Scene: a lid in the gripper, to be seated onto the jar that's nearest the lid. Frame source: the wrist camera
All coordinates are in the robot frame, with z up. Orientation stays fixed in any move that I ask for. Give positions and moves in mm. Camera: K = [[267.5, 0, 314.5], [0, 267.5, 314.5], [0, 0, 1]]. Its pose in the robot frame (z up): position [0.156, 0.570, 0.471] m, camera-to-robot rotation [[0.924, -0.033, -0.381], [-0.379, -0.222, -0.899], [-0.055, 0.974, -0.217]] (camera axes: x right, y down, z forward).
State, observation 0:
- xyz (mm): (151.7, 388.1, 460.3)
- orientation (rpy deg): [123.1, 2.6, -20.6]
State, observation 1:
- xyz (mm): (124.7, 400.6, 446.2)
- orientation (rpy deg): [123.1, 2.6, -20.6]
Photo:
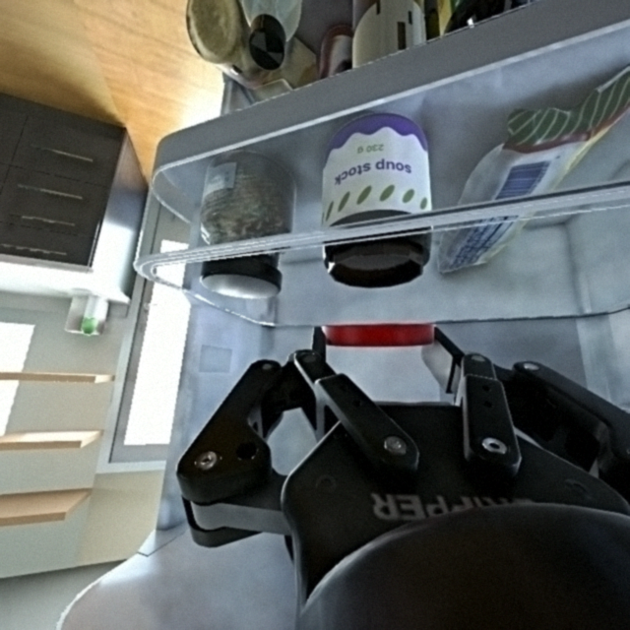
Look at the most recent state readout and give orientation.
[123.1, 2.6, -20.6]
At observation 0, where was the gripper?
(151.7, 388.1, 460.3)
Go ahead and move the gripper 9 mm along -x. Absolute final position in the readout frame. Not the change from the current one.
(115.7, 400.6, 446.2)
